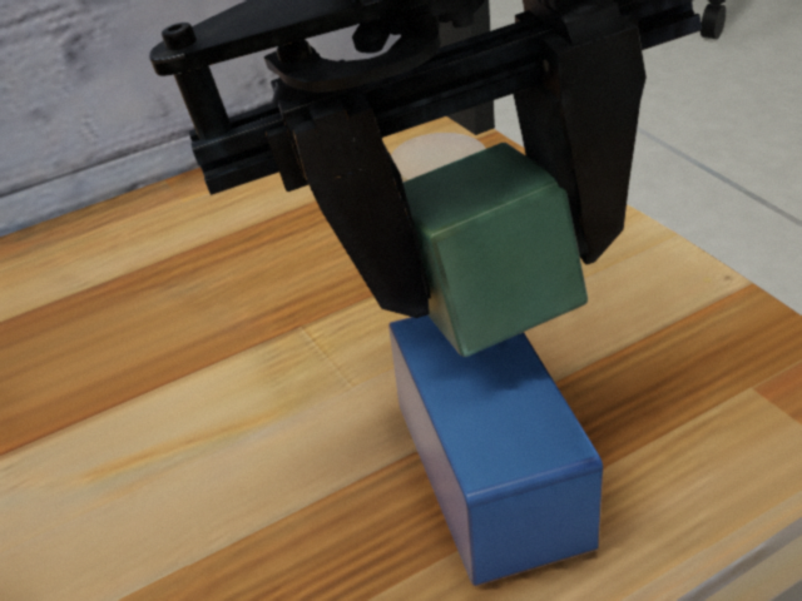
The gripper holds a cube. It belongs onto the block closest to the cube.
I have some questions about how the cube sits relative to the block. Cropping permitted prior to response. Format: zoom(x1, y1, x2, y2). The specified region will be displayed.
zoom(290, 131, 760, 601)
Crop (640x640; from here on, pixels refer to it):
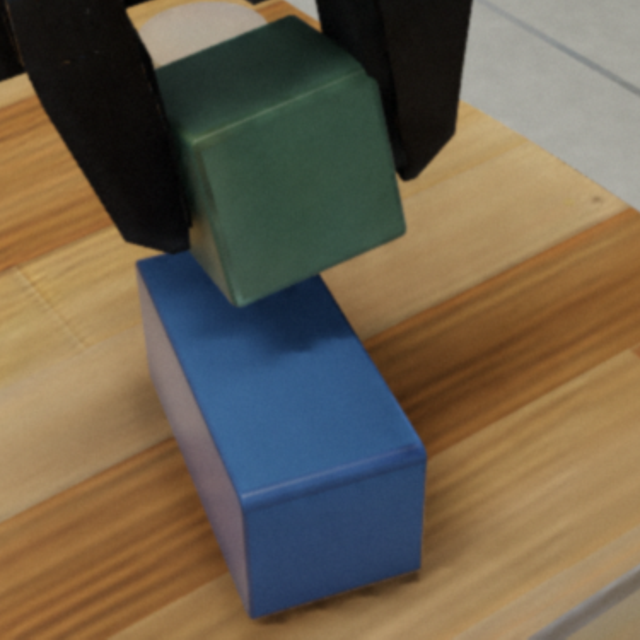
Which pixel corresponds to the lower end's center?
x=286, y=235
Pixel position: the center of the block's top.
x=266, y=344
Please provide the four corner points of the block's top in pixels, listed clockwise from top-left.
x=132, y=256, x=287, y=217, x=429, y=449, x=240, y=503
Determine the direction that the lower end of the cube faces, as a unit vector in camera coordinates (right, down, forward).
[0.26, 0.82, 0.51]
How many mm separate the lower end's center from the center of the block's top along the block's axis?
11.9 mm
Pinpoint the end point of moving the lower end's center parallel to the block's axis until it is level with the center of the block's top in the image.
x=288, y=290
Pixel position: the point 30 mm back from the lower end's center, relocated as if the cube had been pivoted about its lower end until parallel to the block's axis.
x=278, y=77
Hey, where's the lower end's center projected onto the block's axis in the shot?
x=263, y=287
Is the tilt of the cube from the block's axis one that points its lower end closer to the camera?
Yes
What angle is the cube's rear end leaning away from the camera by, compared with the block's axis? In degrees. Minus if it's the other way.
6
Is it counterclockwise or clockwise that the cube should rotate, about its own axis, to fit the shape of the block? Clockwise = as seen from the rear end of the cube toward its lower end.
Clockwise
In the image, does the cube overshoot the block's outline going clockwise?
No.
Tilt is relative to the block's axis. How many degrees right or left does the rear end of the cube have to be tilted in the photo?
10° right.
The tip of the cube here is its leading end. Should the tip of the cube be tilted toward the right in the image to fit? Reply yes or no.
no
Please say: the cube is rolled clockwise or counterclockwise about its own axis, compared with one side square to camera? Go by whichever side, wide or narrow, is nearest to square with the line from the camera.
Counterclockwise
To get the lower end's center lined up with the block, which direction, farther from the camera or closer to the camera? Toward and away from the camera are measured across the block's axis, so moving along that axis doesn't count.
Closer
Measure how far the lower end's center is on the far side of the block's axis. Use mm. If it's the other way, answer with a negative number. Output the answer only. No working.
12.9
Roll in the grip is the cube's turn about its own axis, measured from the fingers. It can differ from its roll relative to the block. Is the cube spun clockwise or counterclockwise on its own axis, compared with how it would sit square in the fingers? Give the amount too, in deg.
Counterclockwise, 7 deg
